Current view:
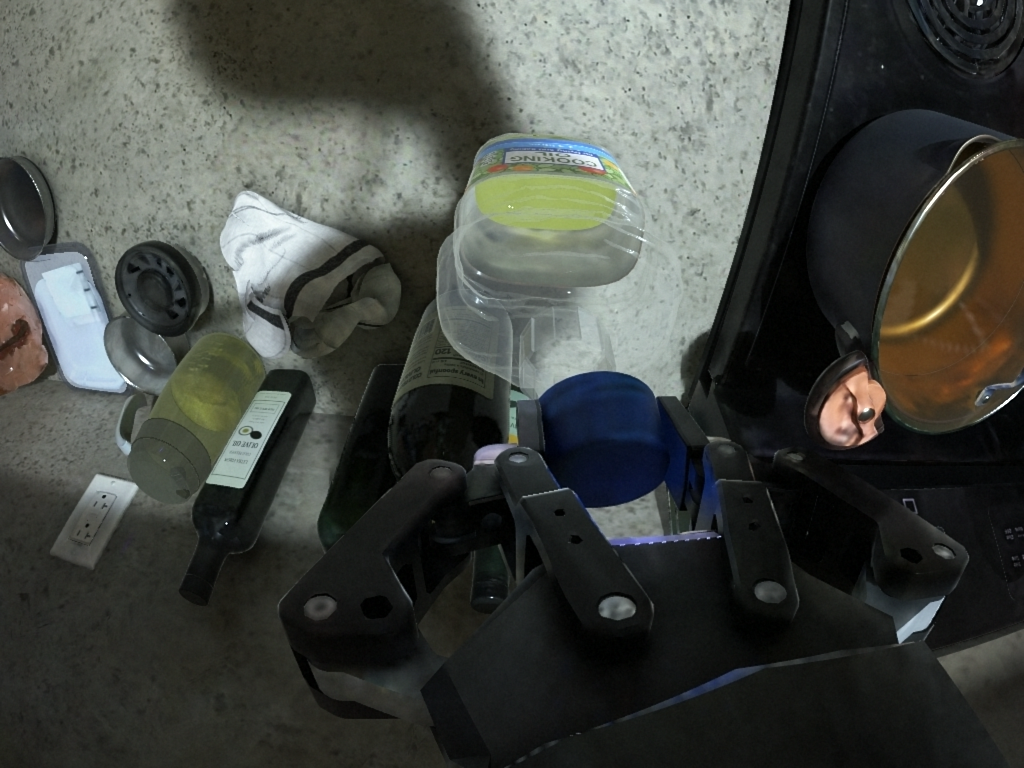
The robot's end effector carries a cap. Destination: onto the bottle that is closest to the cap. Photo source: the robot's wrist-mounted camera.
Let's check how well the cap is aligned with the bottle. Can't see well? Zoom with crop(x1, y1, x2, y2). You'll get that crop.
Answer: crop(400, 240, 680, 520)
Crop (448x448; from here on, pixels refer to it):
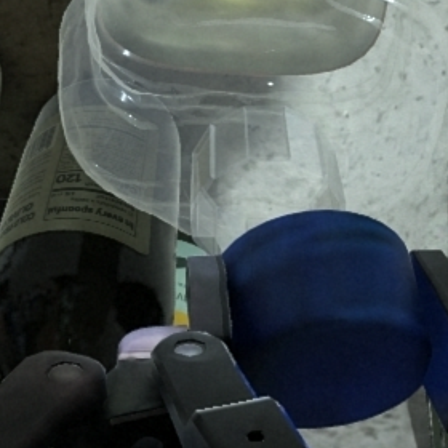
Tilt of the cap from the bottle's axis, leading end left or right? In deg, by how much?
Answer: Left, 1°
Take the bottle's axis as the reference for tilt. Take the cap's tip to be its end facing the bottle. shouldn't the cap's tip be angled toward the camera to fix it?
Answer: no
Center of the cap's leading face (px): [311, 273]
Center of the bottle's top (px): [268, 221]
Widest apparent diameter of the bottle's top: 156 px
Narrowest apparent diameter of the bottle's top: 123 px
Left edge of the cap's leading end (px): [212, 285]
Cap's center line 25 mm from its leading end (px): [325, 376]
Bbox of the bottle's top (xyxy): [190, 155, 345, 279]
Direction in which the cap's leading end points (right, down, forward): [-0.02, -0.76, 0.65]
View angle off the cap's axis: 53°
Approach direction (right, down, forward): [0.03, -0.62, 0.78]
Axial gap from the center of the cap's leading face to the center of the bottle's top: 19.9 mm
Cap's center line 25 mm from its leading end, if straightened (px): [322, 361]
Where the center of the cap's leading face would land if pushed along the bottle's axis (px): [303, 216]
